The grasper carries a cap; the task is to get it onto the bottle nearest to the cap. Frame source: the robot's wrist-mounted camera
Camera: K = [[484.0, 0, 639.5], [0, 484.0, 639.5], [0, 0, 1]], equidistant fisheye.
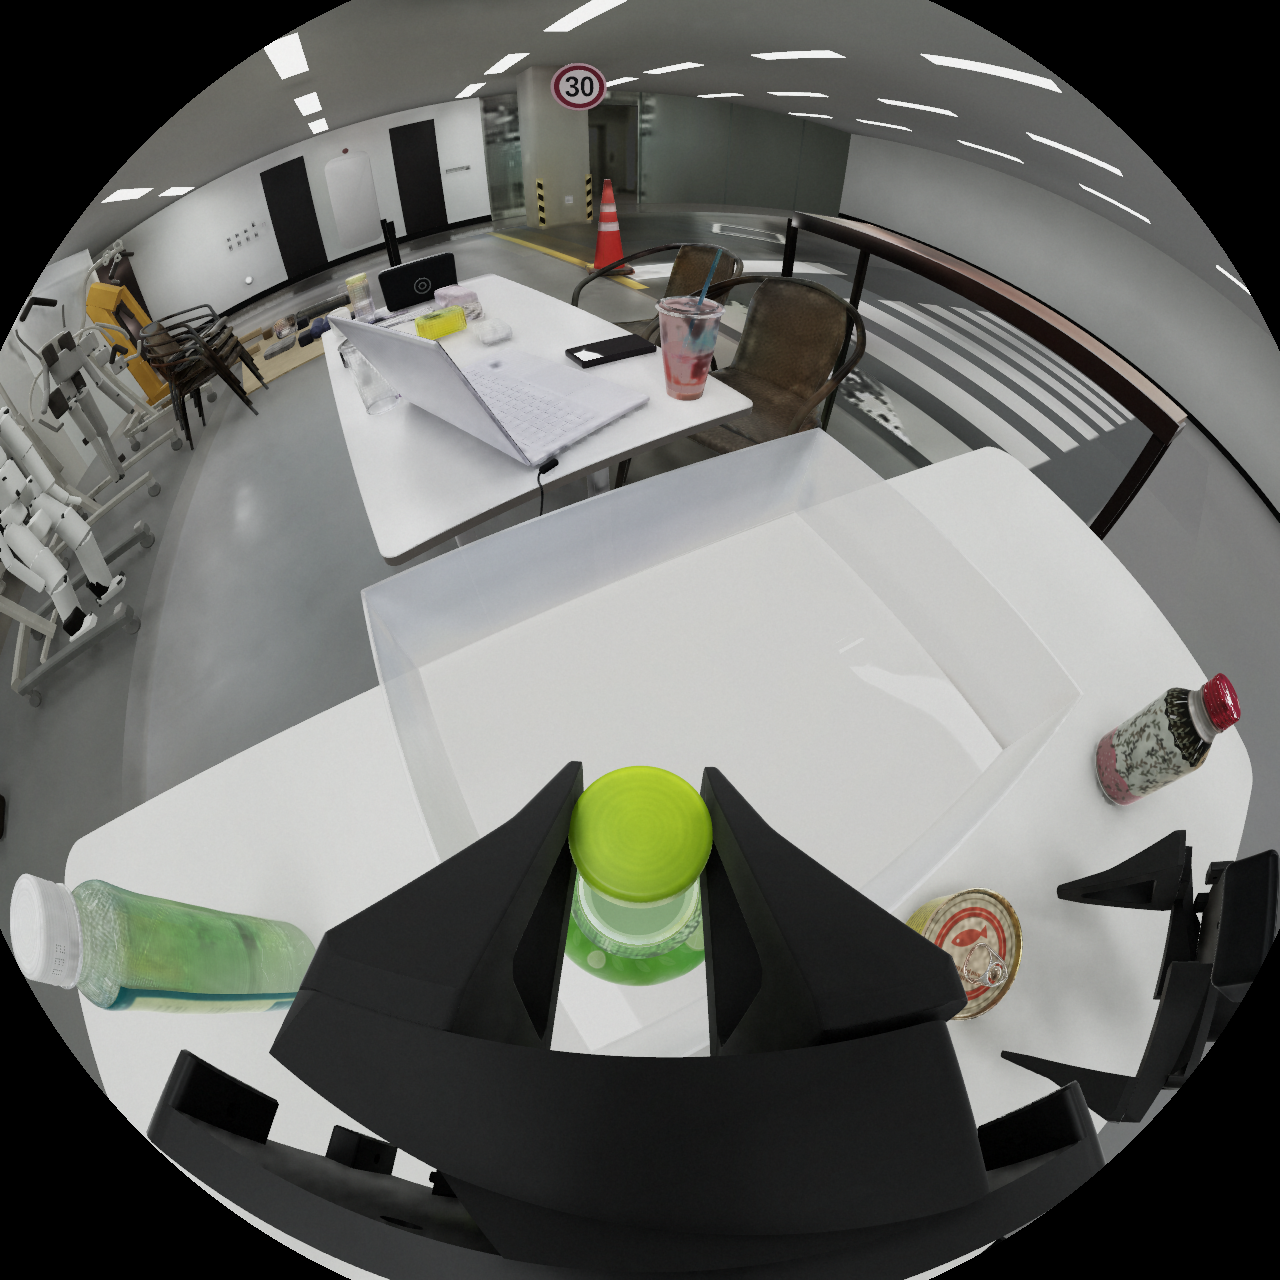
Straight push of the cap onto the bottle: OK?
Not yet. Tilt the cap's rear end 3° toward the bottom of the picture, pivoting on its lower end. Shift the cap 9.1 mm toward the bottom of the picture. Then guide it straight on.

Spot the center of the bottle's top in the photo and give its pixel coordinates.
x=638, y=884

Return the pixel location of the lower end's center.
x=640, y=842

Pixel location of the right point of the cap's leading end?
x=707, y=841

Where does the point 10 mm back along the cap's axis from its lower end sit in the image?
x=640, y=832

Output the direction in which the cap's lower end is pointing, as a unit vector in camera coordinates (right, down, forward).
[-0.01, 0.59, 0.81]

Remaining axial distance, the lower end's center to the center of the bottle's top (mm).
Unclear from nearly end-on: roughly 2 to 15 mm. A side view would help.

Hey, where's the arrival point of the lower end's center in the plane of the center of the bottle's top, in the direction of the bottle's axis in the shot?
x=640, y=847

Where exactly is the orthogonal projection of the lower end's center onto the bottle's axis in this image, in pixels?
x=638, y=882

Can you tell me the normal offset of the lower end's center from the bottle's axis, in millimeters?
9.1 mm
